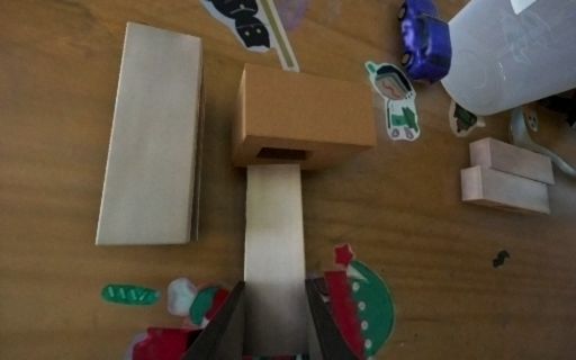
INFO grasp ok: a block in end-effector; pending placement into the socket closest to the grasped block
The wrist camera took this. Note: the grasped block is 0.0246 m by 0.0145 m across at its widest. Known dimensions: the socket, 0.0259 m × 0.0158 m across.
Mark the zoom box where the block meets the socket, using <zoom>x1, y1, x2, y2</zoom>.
<zoom>130, 50, 440, 360</zoom>
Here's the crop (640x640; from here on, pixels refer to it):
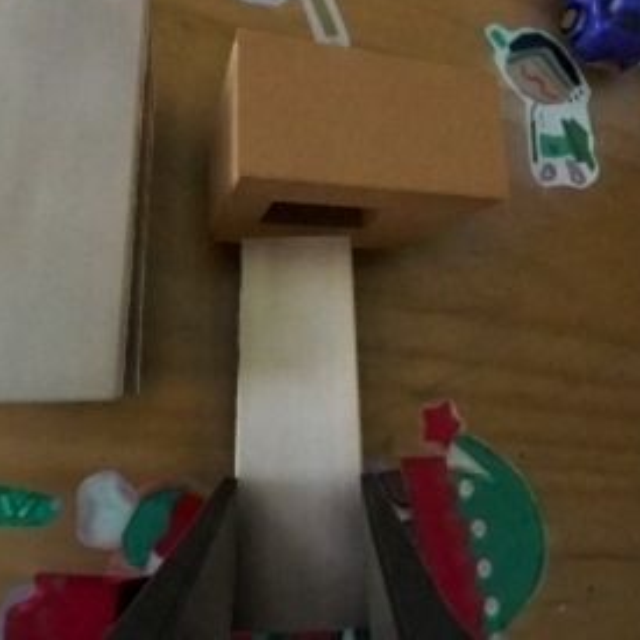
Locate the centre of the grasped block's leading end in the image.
(297, 247)
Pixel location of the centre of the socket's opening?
(322, 216)
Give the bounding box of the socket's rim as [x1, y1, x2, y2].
[257, 201, 390, 228]
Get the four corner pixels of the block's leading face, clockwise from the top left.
(240, 236), (350, 234), (346, 257), (248, 259)
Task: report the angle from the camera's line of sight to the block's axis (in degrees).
68
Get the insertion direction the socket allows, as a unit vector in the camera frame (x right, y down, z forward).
[-0.03, -0.98, 0.19]
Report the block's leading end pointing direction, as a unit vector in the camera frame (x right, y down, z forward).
[-0.03, -0.94, 0.34]
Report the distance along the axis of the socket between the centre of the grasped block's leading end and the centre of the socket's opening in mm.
5.0 mm
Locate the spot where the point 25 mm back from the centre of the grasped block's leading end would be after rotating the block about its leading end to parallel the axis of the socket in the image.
(299, 353)
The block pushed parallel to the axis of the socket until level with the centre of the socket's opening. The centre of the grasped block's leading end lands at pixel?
(296, 227)
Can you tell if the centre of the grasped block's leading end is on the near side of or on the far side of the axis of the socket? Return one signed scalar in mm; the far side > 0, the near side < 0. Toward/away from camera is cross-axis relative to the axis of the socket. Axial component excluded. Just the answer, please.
8.5
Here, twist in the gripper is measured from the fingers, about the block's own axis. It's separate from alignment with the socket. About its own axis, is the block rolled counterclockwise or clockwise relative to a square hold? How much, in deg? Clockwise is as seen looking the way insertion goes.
1° clockwise
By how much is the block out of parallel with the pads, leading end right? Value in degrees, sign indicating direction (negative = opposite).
0
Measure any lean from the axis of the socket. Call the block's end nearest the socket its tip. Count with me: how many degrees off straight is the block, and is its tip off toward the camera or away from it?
9 degrees, away from the camera.
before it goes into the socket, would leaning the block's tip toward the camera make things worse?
no
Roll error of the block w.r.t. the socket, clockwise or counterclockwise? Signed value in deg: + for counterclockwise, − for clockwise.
17
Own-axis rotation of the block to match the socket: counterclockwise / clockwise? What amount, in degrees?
17° clockwise
